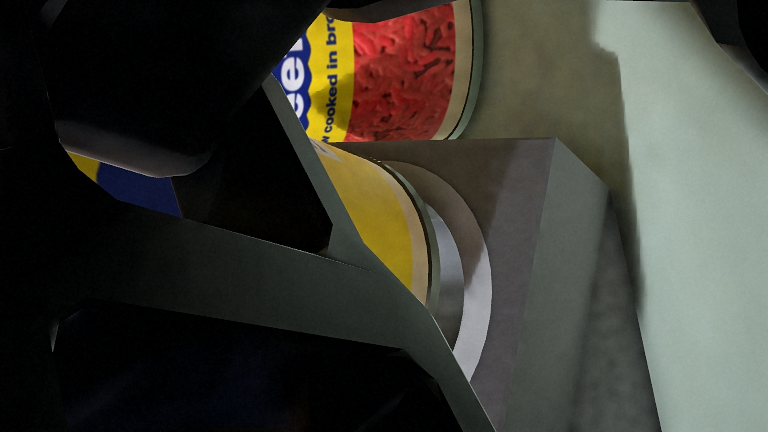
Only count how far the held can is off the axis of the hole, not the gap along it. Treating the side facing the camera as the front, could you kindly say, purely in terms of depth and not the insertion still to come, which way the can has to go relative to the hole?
Toward the front
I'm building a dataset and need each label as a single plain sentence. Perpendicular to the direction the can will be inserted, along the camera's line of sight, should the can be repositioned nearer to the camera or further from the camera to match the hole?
It should be repositioned nearer to the camera.
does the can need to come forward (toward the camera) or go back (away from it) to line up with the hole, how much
forward, 0.9 mm
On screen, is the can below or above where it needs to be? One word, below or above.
above
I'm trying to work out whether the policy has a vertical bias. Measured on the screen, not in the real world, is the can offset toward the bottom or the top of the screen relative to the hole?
Top
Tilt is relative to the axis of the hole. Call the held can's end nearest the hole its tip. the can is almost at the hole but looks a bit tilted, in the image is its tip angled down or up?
its tip is angled up.
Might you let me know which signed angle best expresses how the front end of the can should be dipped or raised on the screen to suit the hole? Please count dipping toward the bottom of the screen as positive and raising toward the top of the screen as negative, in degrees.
+7°
